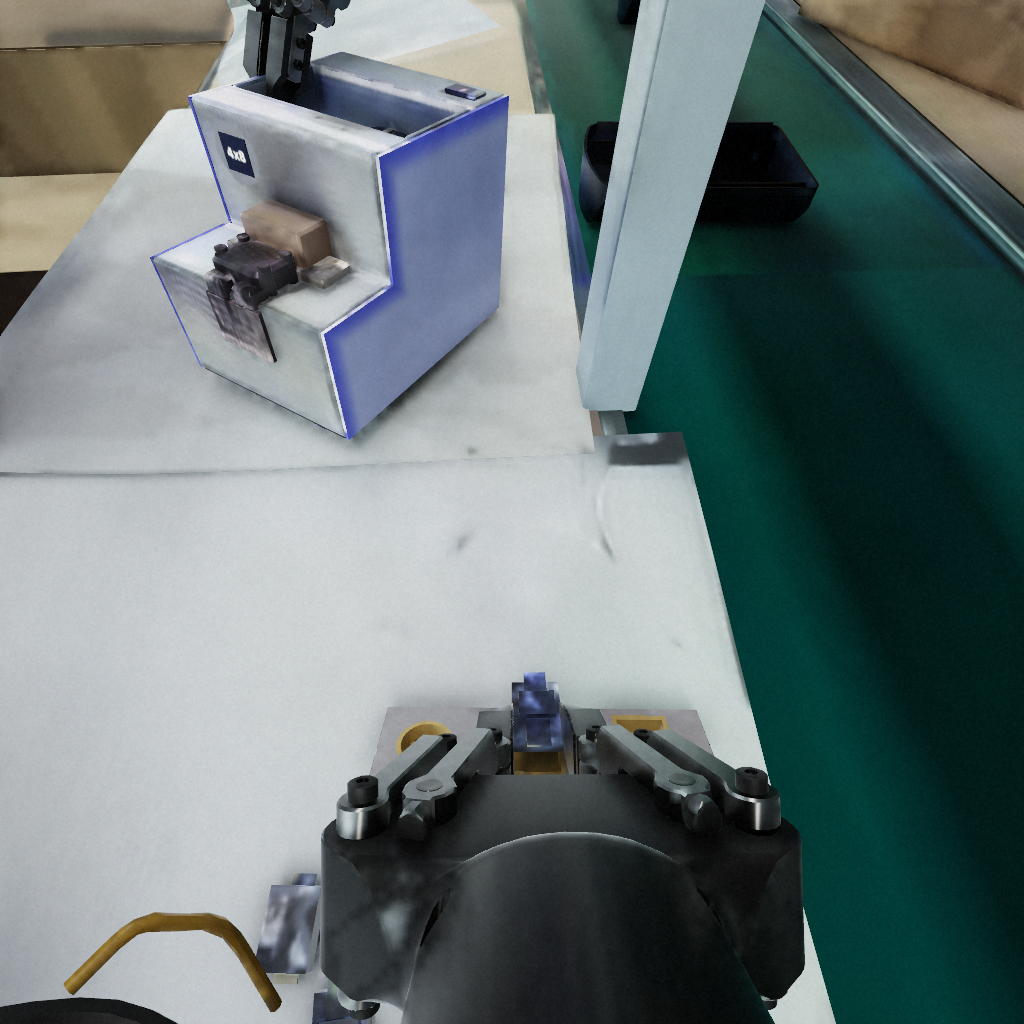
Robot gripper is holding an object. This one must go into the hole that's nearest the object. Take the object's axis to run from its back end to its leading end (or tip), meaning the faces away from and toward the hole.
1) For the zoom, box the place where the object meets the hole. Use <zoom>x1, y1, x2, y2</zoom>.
<zoom>470, 660, 630, 820</zoom>
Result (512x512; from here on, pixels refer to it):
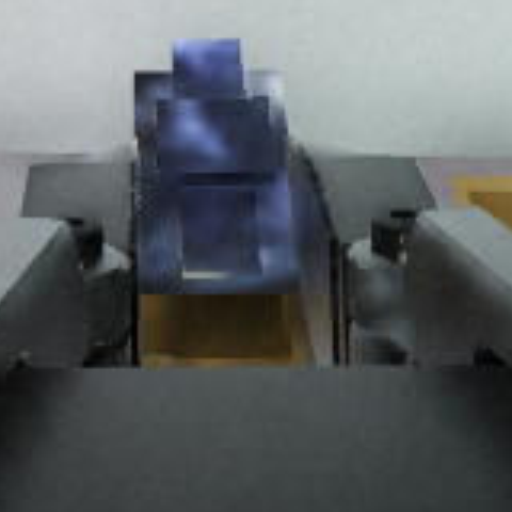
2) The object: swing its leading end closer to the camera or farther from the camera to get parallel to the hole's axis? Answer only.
closer
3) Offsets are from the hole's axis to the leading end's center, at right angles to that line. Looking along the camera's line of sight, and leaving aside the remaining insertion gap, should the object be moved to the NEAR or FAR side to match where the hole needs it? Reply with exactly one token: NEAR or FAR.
FAR
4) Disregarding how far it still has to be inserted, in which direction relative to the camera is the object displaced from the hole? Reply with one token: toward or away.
toward
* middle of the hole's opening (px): (208, 268)
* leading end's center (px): (210, 201)
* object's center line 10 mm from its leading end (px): (213, 148)
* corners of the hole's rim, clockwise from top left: (132, 187), (277, 188), (292, 357), (130, 356)
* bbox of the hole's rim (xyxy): [130, 187, 292, 357]
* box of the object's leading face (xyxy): [132, 115, 297, 295]
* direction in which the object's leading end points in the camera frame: [-0.01, 0.85, 0.53]
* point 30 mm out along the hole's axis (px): (213, 92)
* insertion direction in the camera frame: [-0.01, 0.90, 0.44]
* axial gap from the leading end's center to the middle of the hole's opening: 14.4 mm
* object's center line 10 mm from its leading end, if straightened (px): (212, 141)
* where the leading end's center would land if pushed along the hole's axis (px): (208, 283)
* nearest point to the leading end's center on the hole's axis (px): (210, 186)
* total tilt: 6°
